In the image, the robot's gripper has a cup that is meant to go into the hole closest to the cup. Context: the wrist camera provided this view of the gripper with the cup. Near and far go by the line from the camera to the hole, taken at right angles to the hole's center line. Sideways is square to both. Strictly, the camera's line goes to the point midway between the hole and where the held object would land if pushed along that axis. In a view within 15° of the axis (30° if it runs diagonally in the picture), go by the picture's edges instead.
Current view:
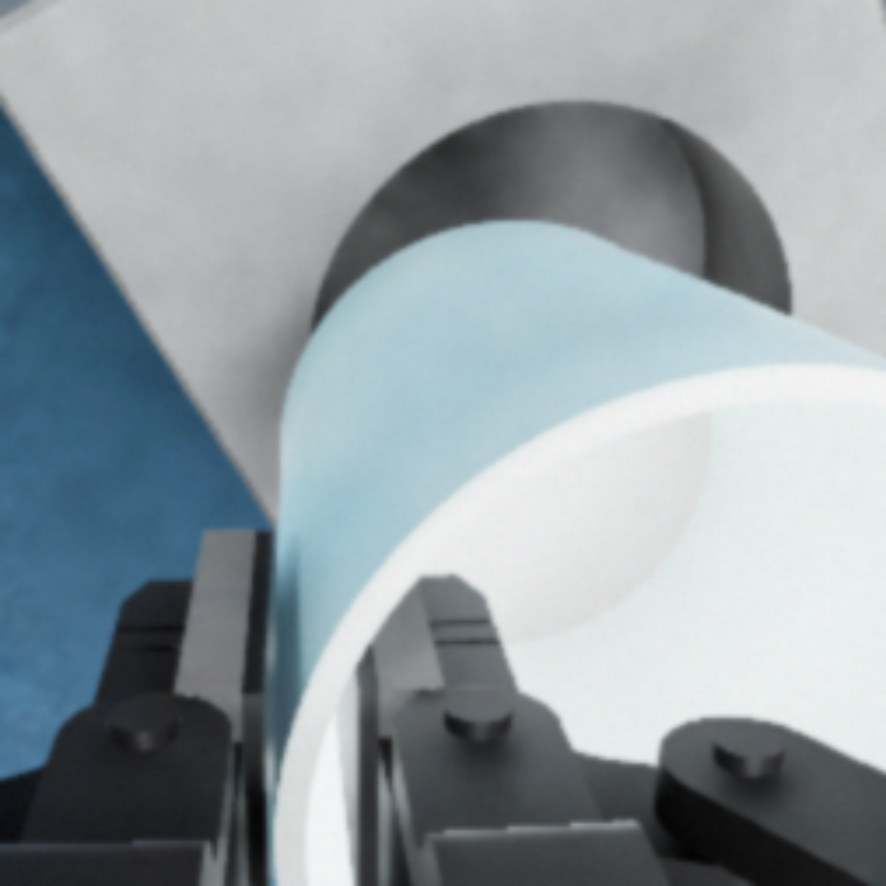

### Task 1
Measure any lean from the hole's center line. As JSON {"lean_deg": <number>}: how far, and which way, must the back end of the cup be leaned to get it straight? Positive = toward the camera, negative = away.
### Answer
{"lean_deg": -6}
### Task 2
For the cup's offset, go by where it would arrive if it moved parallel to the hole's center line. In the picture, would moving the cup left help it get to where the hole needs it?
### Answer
No
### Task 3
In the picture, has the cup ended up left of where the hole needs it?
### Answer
Yes
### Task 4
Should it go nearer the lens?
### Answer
Yes
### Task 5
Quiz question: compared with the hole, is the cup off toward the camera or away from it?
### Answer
Away from it
